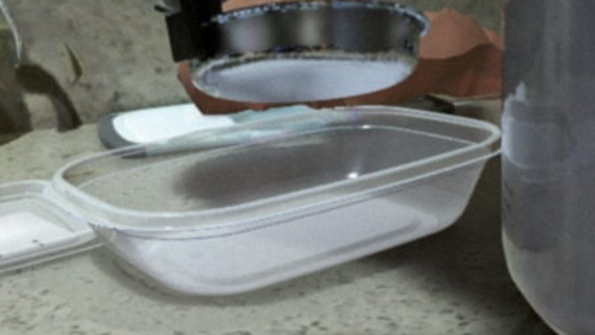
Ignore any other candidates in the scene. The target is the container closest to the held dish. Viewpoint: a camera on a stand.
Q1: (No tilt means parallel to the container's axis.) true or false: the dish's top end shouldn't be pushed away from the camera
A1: true

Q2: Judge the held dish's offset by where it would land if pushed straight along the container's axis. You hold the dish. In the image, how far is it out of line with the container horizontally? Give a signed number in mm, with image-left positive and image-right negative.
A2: -13.6 mm

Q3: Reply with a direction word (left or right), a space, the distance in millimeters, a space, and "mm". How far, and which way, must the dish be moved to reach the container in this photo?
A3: left 13.6 mm
